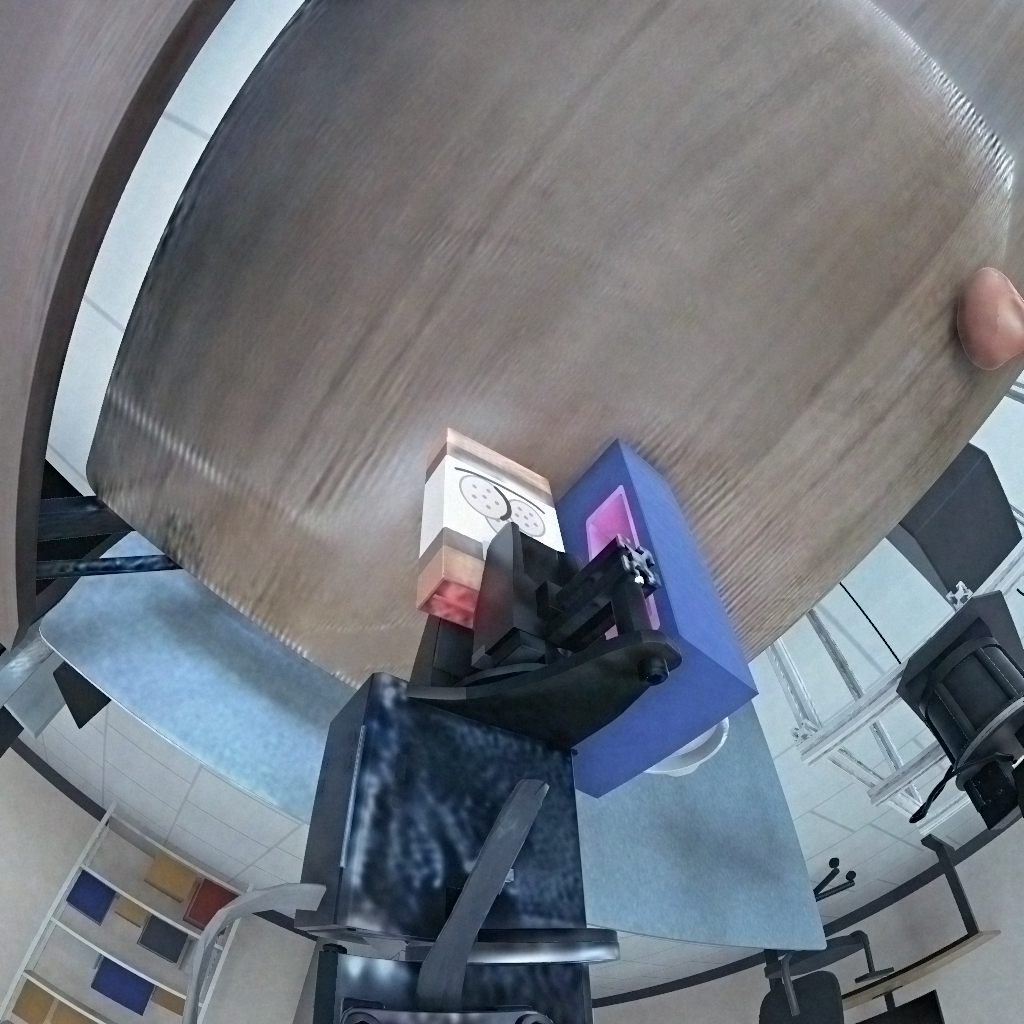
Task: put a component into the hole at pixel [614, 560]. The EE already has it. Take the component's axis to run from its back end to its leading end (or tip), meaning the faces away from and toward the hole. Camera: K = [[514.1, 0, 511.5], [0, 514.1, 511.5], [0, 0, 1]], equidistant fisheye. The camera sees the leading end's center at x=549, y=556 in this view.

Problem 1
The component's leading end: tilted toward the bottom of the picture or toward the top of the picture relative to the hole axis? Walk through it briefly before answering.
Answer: Leading end at x=549, y=556
30 mm back along its center line: x=477, y=523
If it were straight, that would be at x=481, y=506
The difference has a component of 15.0 px toward the bottom of the picture
At about 3.01 px/mm, that's 15.0 / 3.01 = 5.0 mm
Its back end leans asin(5.0 / 30) = 10° that way, so its leading end points toward the top of the picture
Answer: up
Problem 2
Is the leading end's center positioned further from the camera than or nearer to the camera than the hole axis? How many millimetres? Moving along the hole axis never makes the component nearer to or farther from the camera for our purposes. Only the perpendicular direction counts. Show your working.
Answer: Leading end at x=549, y=556, hole at x=614, y=560
Gap along the axis ≈ 15.2 mm
Pushed straight in, it lands at x=581, y=579
Its miss has a component of 14.8 px further from the camera
Scale that way ≈ 1.16 px/mm
Offset = 14.8 / 1.16 = 12.8 mm
Answer: further, 12.8 mm
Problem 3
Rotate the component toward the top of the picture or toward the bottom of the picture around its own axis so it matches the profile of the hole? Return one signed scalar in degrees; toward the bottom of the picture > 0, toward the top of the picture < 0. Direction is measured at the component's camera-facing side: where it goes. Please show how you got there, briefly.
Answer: Across its leading end, its midline runs from x=536, y=569 to x=563, y=542
Matched to the hole, that would run from x=537, y=571 to x=563, y=541
So it's rolled about 5° toward the bottom of the picture
Answer: -5
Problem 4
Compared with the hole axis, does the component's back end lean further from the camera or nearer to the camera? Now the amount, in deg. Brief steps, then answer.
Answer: If it were straight, the component would be seen about 71° from end-on
It's seen about 59° from end-on
Its back end leans 71 - 59 = 12° nearer to the camera, so its leading end points further from the camera
Answer: nearer, 12 degrees
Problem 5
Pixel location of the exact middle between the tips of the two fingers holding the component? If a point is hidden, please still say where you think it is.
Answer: x=502, y=568
